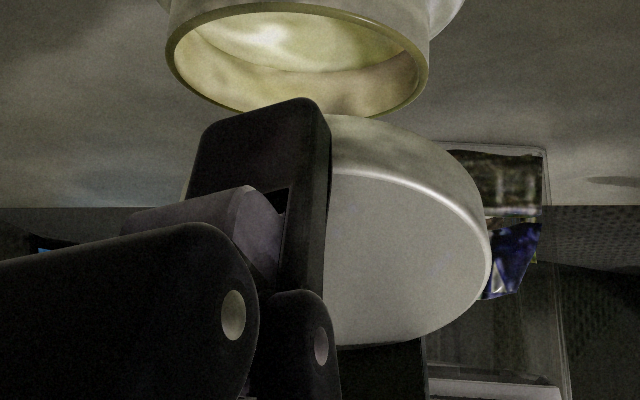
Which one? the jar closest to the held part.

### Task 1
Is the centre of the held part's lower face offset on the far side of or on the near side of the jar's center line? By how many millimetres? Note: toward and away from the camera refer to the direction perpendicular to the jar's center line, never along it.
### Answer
Near side, 1 mm
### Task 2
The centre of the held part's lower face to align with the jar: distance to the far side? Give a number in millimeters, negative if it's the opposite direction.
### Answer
1
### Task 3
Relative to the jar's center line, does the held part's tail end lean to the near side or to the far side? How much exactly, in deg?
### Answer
Near side, 28°
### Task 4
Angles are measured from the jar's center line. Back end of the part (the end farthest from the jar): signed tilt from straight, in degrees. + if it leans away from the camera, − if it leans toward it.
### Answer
-28°
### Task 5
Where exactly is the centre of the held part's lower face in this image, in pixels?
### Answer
(330, 228)
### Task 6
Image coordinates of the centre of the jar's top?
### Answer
(297, 79)
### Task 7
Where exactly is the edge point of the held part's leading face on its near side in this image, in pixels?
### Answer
(343, 114)
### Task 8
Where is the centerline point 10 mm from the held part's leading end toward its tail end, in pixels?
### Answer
(328, 266)
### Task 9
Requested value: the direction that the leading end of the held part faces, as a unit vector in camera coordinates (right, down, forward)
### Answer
[0.04, -0.75, 0.66]
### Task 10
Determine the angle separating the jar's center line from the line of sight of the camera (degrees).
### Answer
65°
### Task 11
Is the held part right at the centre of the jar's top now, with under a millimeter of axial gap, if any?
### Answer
No
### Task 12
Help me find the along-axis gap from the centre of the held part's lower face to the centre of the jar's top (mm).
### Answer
34 mm
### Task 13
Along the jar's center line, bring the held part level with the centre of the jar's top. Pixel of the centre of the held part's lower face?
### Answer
(339, 81)
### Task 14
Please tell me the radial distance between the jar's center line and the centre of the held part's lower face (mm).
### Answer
10 mm
